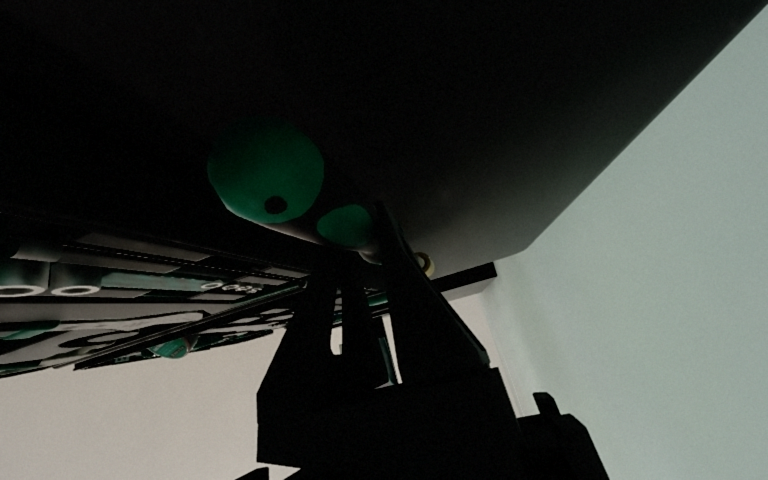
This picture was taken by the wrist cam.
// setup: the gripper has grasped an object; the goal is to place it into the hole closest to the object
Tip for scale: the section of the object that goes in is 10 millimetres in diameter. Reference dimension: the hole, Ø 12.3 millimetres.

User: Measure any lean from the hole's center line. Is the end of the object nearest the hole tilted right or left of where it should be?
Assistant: right
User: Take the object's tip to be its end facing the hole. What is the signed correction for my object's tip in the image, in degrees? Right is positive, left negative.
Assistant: -2°
